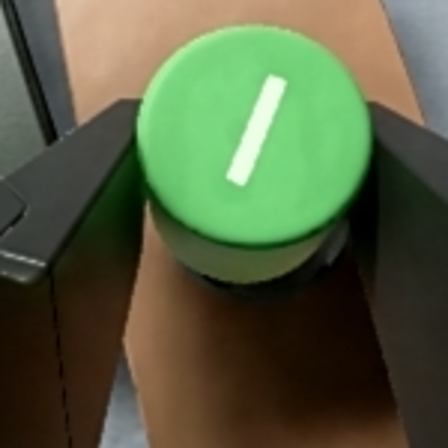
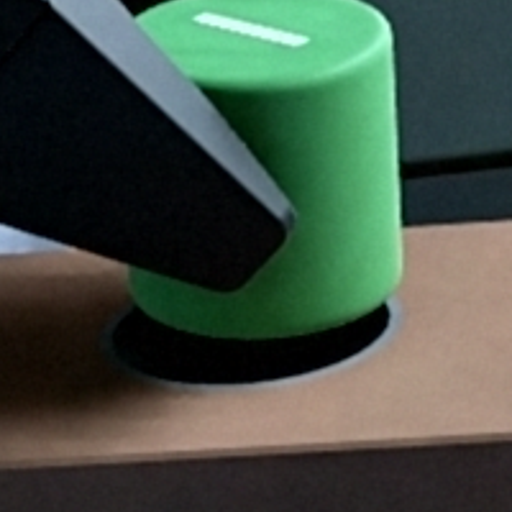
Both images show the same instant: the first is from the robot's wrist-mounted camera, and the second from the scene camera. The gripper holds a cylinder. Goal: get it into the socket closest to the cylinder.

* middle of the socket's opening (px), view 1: x=259, y=202
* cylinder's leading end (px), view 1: x=242, y=191
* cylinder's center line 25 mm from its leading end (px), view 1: x=254, y=138
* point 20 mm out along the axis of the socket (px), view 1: x=271, y=172
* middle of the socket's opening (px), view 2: x=250, y=326
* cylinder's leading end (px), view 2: x=265, y=286
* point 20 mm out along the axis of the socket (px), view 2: x=231, y=147
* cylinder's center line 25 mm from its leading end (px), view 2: x=252, y=61
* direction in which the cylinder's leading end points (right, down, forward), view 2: [0.07, 0.90, 0.43]
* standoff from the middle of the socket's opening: 3.3 mm
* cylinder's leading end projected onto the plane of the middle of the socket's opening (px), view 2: x=268, y=316
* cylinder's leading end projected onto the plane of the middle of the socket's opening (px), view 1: x=240, y=196
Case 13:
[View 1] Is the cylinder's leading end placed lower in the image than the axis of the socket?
no
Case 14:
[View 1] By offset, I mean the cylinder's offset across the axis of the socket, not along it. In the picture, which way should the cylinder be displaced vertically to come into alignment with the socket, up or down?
Down
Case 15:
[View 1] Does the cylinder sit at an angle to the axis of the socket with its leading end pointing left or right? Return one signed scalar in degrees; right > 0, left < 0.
0
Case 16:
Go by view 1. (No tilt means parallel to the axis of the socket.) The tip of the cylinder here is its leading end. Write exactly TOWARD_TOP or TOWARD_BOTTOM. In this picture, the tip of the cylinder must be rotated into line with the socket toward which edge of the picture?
TOWARD_TOP
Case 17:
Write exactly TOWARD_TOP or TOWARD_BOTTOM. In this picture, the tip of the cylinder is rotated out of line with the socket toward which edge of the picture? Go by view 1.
TOWARD_BOTTOM
